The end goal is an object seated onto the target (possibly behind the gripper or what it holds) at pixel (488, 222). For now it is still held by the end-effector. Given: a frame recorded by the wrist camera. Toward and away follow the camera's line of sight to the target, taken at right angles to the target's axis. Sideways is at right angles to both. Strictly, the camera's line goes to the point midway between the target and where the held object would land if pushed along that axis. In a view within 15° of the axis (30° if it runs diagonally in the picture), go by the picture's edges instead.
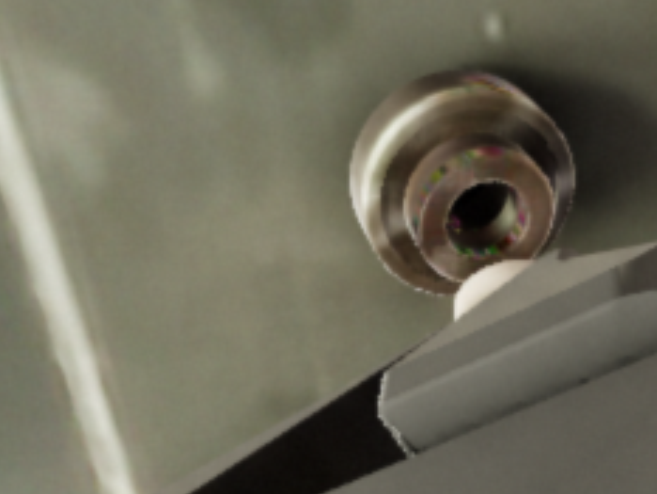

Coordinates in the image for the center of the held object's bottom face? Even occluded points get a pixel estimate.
(514, 299)
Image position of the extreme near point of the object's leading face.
(485, 262)
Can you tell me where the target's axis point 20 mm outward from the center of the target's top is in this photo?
(541, 299)
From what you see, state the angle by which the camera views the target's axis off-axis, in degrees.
32°
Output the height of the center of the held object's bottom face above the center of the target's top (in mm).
5.2 mm
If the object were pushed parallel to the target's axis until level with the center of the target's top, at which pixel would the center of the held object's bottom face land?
(501, 280)
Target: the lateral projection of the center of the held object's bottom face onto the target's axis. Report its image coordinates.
(500, 240)
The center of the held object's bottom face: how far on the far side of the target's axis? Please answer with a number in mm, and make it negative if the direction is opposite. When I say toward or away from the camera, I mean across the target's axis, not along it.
8.8
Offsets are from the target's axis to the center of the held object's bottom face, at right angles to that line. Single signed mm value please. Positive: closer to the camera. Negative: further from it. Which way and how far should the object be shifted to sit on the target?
8.8
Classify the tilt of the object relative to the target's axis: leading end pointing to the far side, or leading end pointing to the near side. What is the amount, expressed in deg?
Near side, 7°
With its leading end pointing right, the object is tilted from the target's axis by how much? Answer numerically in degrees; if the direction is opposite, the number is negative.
16
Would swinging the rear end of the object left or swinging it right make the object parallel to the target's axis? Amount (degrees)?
Right, 16°
